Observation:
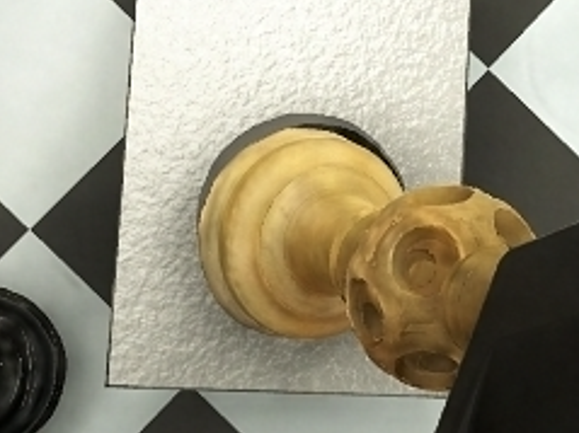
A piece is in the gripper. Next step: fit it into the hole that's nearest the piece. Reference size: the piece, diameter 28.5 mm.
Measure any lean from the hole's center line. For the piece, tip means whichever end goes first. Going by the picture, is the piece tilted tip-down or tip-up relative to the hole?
tip-up

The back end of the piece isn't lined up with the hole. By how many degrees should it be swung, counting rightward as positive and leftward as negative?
-26°

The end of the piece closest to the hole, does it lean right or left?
It leans left.

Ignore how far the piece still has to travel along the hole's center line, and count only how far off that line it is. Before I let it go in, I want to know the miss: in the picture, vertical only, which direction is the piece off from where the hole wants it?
Down
